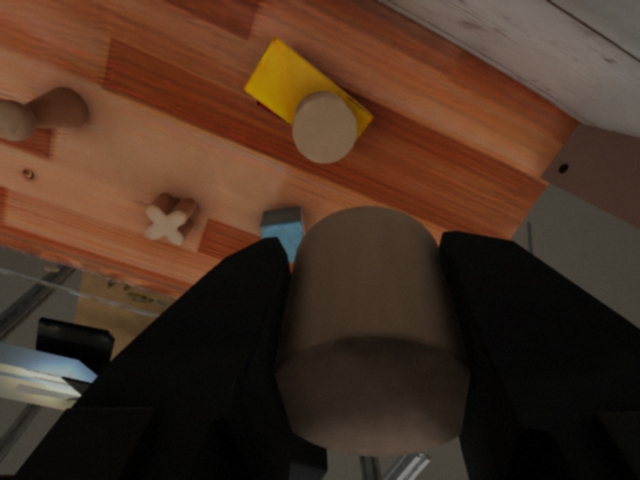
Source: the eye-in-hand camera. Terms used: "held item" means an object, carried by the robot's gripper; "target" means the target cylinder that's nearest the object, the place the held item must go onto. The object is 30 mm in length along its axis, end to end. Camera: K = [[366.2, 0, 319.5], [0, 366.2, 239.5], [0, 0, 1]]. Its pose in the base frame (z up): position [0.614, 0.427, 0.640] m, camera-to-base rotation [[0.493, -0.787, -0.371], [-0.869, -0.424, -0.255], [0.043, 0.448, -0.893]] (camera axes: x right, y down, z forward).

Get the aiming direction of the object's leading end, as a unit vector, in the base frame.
[0.18, -0.04, -0.98]

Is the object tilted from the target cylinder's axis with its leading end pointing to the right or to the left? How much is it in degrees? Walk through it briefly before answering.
Leading end at [366, 267]
30 mm back along its center line: [371, 406]
If it were straight, that would be at [402, 386]
The difference has a component of 27.4 px to the left
At about 7.47 px/mm, that's 27.4 / 7.47 = 3.7 mm
Its rear end leans asin(3.7 / 30) = 7° that way, so its leading end points to the right
Final answer: 7° right

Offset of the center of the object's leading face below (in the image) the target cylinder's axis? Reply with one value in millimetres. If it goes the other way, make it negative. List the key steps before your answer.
Leading end at [366, 267], target cylinder at [325, 131]
Gap along the axis ≈ 99.4 mm
Pushed straight on, it lands at [331, 152]
Its miss has a component of 20.6 px toward the bottom of the picture
Scale that way ≈ 2.31 px/mm
Offset = 20.6 / 2.31 = 8.9 mm
Final answer: +8.9

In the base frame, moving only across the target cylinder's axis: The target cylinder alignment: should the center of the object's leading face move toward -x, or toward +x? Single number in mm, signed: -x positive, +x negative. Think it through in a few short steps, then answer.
Move to the right ≈ -3.0 mm, along [0.49, -0.87, 0.00]
Move toward the bottom of the picture ≈ -8.9 mm, along [-0.87, -0.49, 0.00]
x: -3.0 × 0.49 + -8.9 × -0.87 = 6.3 mm
Final answer: -6.3

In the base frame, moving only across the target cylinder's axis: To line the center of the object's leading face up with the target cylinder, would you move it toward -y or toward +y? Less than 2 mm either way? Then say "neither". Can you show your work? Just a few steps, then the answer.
Move to the right ≈ -3.0 mm, along [0.49, -0.87, 0.00]
Move toward the bottom of the picture ≈ -8.9 mm, along [-0.87, -0.49, 0.00]
y: -3.0 × -0.87 + -8.9 × -0.49 = 7.0 mm
Final answer: +y

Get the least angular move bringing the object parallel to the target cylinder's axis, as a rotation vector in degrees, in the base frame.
[2, 11, 0]

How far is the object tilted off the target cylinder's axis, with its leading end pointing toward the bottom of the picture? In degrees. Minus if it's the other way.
-8

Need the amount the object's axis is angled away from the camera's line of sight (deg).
39

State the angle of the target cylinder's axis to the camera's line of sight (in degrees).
11

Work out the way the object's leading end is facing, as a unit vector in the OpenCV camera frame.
[0.08, -0.57, 0.82]
